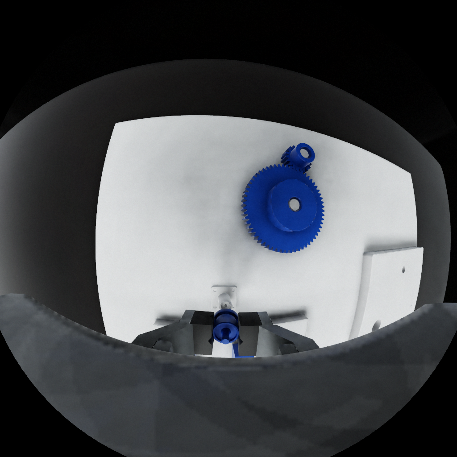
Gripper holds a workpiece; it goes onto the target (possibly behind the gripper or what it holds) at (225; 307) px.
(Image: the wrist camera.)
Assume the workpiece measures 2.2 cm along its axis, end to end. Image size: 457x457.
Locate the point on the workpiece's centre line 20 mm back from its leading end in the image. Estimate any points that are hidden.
(225, 339)

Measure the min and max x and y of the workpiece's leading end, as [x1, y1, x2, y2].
[213, 308, 239, 329]

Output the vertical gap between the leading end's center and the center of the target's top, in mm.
9.7 mm

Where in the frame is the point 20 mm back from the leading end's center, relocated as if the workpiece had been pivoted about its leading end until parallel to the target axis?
(230, 338)

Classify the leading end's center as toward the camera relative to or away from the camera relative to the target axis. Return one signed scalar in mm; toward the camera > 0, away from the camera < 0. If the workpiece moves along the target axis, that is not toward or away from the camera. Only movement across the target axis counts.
-3.5

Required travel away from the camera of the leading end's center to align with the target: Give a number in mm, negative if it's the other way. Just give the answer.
-3.5

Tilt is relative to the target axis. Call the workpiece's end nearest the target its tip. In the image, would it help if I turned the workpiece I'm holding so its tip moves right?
No

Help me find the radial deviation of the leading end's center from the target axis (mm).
3.7 mm
